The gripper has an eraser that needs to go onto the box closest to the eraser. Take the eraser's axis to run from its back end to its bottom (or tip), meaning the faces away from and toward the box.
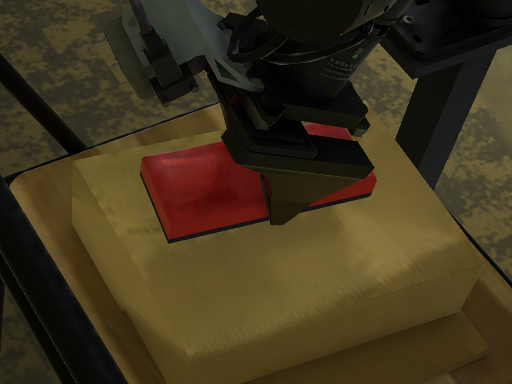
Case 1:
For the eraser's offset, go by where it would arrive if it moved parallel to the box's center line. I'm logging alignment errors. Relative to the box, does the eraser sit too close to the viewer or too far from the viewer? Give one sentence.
It sits too close to the viewer.
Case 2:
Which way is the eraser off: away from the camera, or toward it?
toward
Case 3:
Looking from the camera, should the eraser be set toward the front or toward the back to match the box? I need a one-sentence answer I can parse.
It should be set toward the back.
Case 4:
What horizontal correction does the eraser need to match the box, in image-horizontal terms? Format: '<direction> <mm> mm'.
right 19.5 mm
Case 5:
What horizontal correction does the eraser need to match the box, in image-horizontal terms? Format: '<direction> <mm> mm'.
right 19.5 mm
